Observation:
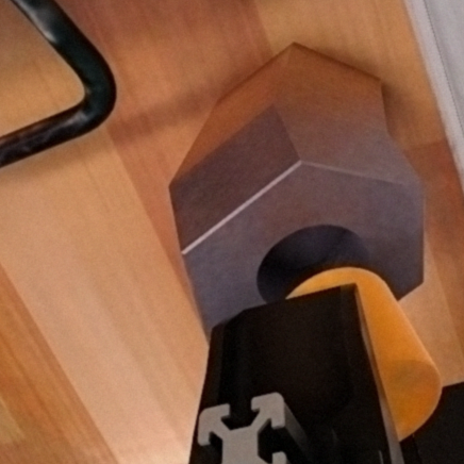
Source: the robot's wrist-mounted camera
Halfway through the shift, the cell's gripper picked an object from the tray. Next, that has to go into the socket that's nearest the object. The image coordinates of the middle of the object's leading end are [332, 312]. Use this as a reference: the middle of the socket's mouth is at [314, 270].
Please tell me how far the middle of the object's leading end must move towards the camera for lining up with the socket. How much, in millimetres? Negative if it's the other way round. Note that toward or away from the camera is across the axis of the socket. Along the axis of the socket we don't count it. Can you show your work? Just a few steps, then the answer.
Leading end at [332, 312], socket at [314, 270]
Gap along the axis ≈ 15.2 mm
Pushed straight in, it lands at [311, 262]
Its miss has a component of 8.4 px closer to the camera
Scale that way ≈ 2.95 px/mm
Offset = 8.4 / 2.95 = 2.8 mm
Final answer: -2.8

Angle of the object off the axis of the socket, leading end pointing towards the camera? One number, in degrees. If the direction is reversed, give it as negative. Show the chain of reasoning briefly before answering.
If it were straight, the object would be seen about 52° from end-on
It's seen about 52° from end-on
Its rear end leans 52 - 52 = 0°
Final answer: 0

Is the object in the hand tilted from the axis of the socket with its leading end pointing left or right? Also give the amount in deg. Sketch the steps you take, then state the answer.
Leading end at [332, 312]
10 mm back along its center line: [350, 348]
If it were straight, that would be at [347, 349]
The difference has a component of 2.4 px right
At about 5.04 px/mm, that's 2.4 / 5.04 = 0.5 mm
Its rear end leans asin(0.5 / 10) = 3° that way, so its leading end points left
Final answer: left, 3°

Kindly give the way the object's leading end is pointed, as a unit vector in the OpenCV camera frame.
[-0.34, -0.53, 0.78]

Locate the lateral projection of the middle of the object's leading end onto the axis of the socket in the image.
[335, 320]
